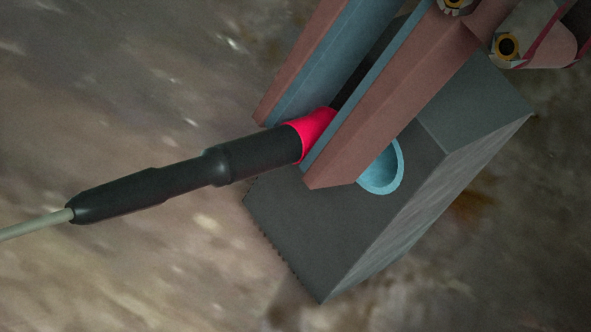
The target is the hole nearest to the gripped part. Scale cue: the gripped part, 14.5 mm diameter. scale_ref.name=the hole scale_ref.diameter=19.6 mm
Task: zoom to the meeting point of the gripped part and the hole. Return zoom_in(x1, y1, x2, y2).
zoom_in(170, 0, 470, 300)
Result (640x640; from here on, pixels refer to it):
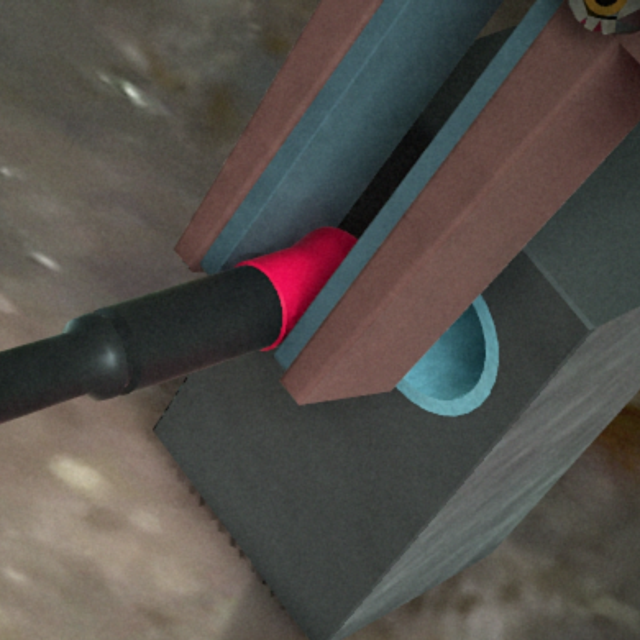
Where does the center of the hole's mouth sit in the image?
[430, 332]
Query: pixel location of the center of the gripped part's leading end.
[342, 278]
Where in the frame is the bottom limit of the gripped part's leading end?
[362, 329]
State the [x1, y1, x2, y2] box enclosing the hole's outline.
[377, 262, 485, 400]
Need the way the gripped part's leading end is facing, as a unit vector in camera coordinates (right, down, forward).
[0.74, -0.25, 0.63]
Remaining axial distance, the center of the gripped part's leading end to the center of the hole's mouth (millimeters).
11.3 mm
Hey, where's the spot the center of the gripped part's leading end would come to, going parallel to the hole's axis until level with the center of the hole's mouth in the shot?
[399, 253]
